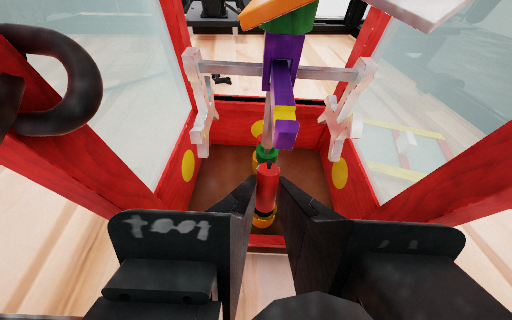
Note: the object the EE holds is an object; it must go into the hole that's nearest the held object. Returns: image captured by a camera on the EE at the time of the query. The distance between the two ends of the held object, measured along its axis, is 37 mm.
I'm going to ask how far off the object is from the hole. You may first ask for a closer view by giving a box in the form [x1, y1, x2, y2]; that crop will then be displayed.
[220, 130, 320, 230]
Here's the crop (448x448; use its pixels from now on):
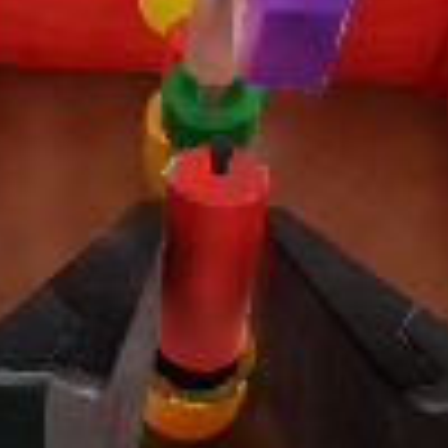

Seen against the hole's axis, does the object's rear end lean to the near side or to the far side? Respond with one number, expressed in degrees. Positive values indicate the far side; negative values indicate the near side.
20

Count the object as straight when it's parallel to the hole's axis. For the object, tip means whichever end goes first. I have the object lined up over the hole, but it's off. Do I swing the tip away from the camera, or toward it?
Away from the camera.
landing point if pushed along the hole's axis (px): (197, 348)
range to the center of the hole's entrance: 12.8 cm
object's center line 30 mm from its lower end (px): (217, 183)
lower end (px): (199, 338)
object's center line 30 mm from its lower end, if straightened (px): (216, 241)
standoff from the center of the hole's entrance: 4 mm
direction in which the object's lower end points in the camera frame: [-0.06, 0.85, 0.53]
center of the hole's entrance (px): (194, 343)
